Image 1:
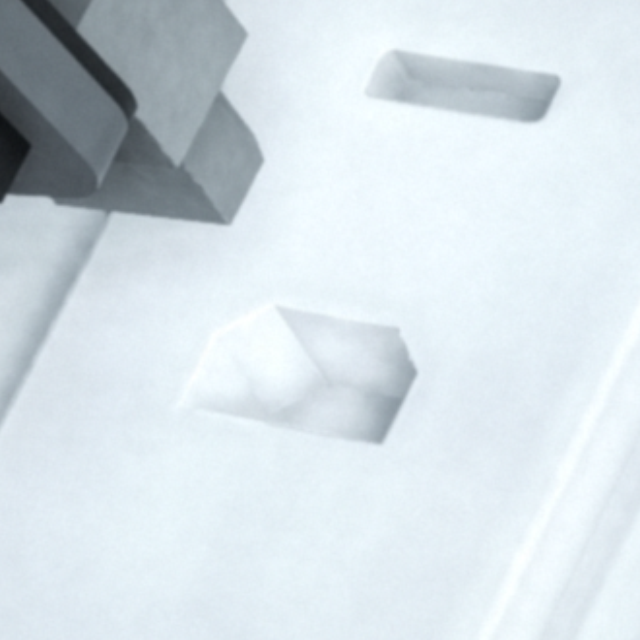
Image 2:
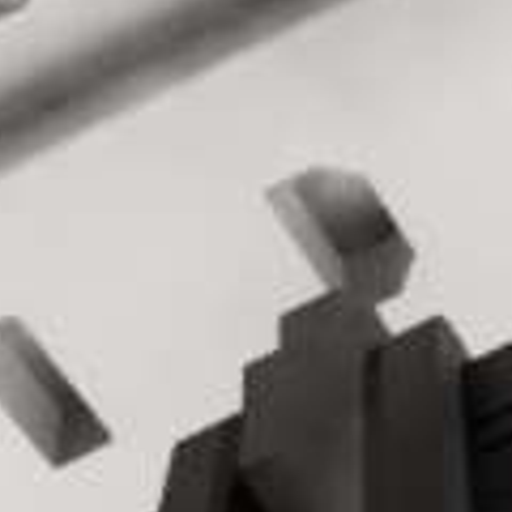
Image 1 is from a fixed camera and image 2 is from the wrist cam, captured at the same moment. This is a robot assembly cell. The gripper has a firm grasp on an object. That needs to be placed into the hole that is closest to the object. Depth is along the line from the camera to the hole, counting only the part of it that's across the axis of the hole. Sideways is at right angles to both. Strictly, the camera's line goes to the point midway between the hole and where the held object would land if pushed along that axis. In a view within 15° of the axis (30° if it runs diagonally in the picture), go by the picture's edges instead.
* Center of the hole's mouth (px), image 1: (305,369)
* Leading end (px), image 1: (165,171)
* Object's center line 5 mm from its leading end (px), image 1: (133,130)
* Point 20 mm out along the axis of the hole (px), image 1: (201,219)
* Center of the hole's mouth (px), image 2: (346,236)
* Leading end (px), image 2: (360,363)
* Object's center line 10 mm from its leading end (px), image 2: (362,423)
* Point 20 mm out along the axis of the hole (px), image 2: (357,348)
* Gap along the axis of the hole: 24.7 mm
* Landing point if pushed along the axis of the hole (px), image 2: (346,222)
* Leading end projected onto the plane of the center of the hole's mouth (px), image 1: (294,357)

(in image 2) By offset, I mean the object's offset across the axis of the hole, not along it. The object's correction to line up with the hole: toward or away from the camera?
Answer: Away

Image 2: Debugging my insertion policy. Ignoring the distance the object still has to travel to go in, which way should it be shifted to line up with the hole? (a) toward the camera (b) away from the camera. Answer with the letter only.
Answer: b

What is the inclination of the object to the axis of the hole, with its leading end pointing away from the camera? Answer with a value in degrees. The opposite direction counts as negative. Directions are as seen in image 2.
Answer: 5

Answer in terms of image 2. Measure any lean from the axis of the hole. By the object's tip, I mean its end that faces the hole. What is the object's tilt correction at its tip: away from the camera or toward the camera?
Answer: The tip needs 5° toward the camera.

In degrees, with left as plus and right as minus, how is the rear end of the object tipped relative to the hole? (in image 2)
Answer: +2°

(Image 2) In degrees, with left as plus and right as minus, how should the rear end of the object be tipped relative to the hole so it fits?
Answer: -2°

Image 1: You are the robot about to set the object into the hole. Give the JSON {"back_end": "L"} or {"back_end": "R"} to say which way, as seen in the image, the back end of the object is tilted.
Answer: {"back_end": "L"}

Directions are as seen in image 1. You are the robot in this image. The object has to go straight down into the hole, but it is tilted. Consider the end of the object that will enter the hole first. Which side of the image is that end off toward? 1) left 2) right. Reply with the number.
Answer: 2
